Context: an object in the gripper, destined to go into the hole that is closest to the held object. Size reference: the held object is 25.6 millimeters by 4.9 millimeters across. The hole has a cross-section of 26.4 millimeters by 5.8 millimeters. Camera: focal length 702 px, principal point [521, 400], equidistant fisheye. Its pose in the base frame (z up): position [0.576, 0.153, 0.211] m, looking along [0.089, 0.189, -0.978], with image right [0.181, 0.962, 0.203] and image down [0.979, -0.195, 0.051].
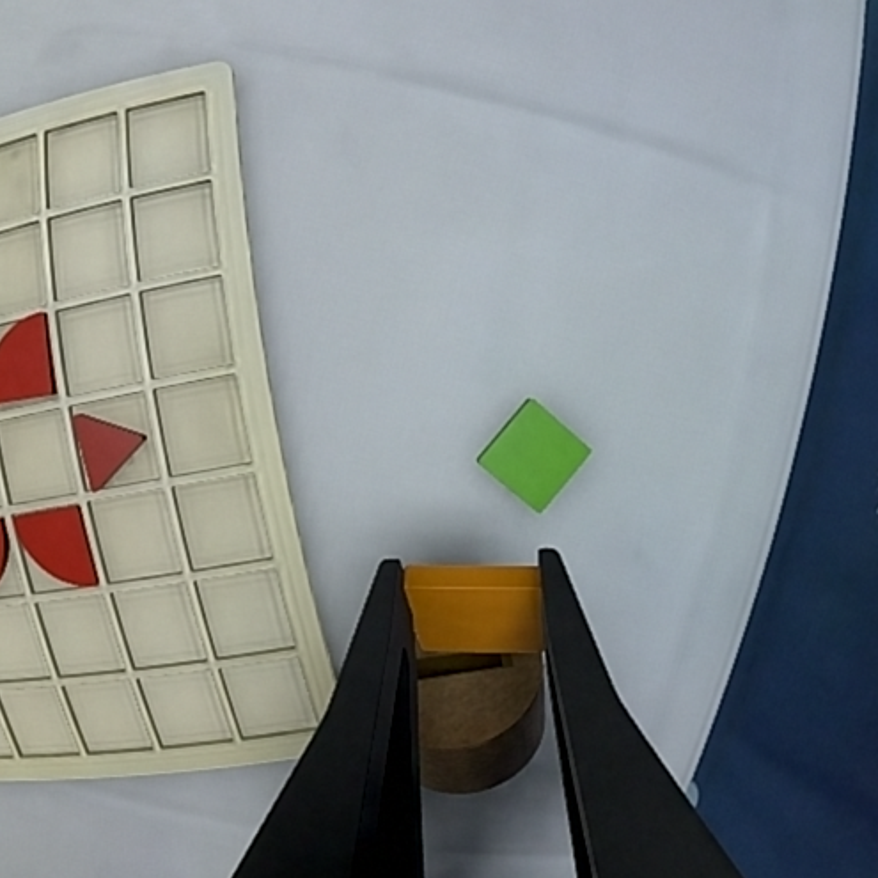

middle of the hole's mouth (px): [448, 665]
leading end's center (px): [484, 642]
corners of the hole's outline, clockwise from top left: [394, 663], [499, 647], [503, 666], [396, 682]
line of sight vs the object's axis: 27°
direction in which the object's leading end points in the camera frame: [0.04, 0.73, 0.69]

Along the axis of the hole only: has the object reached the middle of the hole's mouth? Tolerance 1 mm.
no
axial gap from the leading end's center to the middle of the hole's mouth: 26.8 mm
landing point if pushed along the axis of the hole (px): [493, 701]
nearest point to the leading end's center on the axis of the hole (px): [433, 602]
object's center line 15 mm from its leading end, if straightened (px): [477, 599]

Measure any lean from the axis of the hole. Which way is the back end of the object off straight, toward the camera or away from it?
Toward the camera, by 6°.

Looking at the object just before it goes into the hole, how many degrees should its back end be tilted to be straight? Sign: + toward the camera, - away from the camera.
-6°

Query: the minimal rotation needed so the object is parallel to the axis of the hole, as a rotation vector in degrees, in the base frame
[-1, -6, -1]

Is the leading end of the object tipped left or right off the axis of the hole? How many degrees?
1° right

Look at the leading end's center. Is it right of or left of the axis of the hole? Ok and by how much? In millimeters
8.9 mm right

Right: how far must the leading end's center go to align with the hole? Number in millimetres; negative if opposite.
-8.9

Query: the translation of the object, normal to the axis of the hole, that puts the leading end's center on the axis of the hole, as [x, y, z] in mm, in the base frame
[-7.2, -8.2, -10.9]

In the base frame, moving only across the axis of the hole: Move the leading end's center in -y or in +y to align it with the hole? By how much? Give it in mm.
8.2 mm -y

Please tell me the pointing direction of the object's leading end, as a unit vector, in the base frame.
[0.78, 0.02, -0.63]

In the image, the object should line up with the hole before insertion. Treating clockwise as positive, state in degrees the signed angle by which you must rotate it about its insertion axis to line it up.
-12°

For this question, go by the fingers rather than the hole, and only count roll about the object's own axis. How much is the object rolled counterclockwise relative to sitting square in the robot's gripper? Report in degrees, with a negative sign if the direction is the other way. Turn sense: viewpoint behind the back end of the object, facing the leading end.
-5

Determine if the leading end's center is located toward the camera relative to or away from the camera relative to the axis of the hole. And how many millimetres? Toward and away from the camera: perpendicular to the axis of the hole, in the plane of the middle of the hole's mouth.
12.6 mm toward

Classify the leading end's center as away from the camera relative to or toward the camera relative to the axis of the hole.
toward
